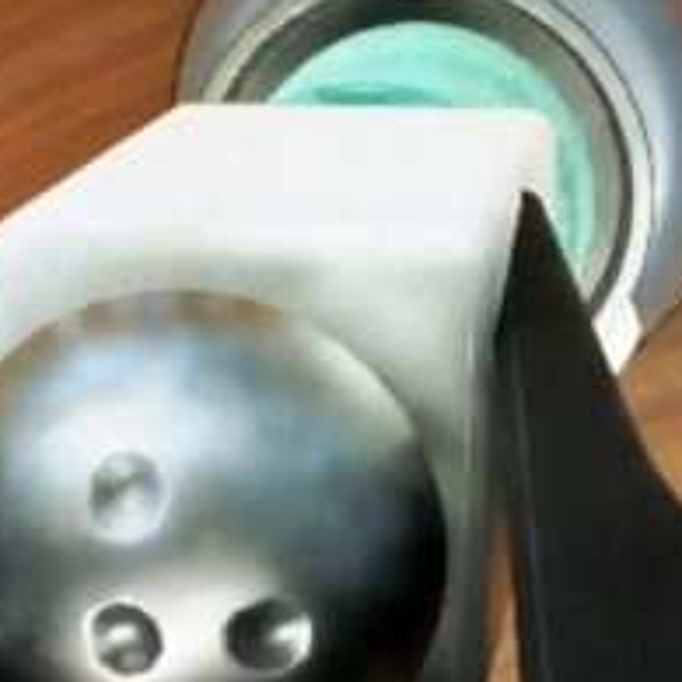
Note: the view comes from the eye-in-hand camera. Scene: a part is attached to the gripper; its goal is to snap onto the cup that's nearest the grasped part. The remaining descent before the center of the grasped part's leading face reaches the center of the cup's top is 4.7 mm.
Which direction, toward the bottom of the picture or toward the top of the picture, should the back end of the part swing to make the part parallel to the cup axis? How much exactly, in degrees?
Up, 1°

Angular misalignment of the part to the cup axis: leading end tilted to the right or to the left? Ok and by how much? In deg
Right, 1°

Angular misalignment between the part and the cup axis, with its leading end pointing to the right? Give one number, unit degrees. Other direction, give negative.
1

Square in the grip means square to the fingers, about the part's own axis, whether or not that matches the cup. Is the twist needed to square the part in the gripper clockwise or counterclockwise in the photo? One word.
counterclockwise

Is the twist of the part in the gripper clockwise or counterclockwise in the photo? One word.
clockwise
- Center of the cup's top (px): [361, 284]
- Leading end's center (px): [360, 294]
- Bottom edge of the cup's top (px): [364, 477]
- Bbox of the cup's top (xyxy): [168, 86, 559, 475]
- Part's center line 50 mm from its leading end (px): [256, 444]
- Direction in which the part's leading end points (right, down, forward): [0.05, -0.19, 0.98]
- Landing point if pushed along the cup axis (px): [365, 285]
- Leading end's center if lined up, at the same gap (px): [355, 292]
